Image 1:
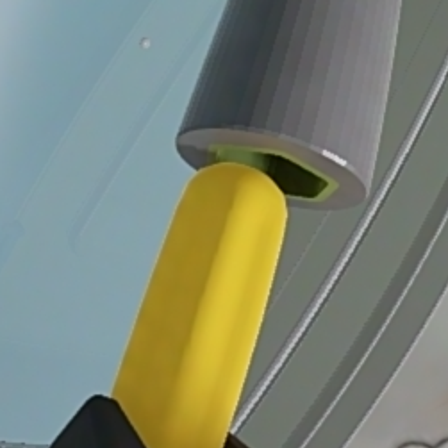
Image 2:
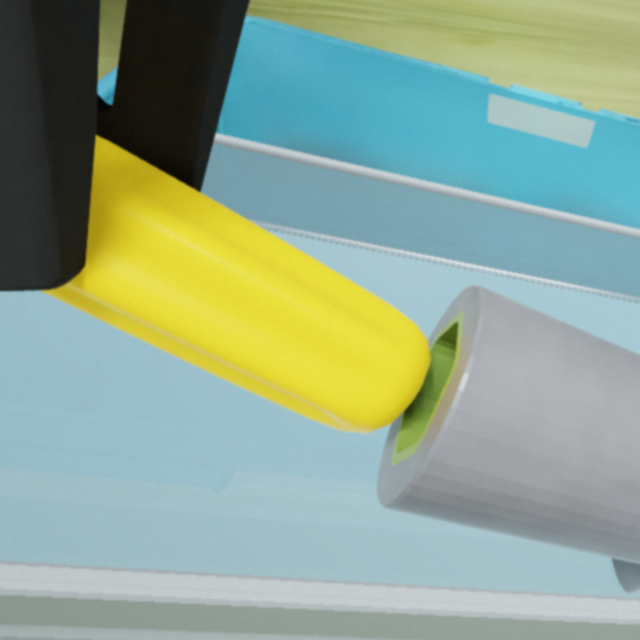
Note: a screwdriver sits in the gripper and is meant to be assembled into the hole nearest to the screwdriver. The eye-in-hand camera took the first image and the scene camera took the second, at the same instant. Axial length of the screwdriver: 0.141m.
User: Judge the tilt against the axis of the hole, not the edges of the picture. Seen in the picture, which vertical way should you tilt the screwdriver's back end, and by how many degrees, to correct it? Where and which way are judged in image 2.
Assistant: Down, 9.3°
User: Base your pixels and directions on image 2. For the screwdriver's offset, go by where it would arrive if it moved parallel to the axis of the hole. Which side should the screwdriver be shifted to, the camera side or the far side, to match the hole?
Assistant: The camera side, 4.3 mm.
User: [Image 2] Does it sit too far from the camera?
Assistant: Yes.
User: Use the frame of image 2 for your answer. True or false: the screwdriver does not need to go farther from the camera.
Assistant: True
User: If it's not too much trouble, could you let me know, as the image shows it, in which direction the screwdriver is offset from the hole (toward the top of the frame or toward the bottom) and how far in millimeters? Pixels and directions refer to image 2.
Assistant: Toward the bottom of the frame, 1.6 mm
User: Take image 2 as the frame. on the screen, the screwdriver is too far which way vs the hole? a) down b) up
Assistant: a
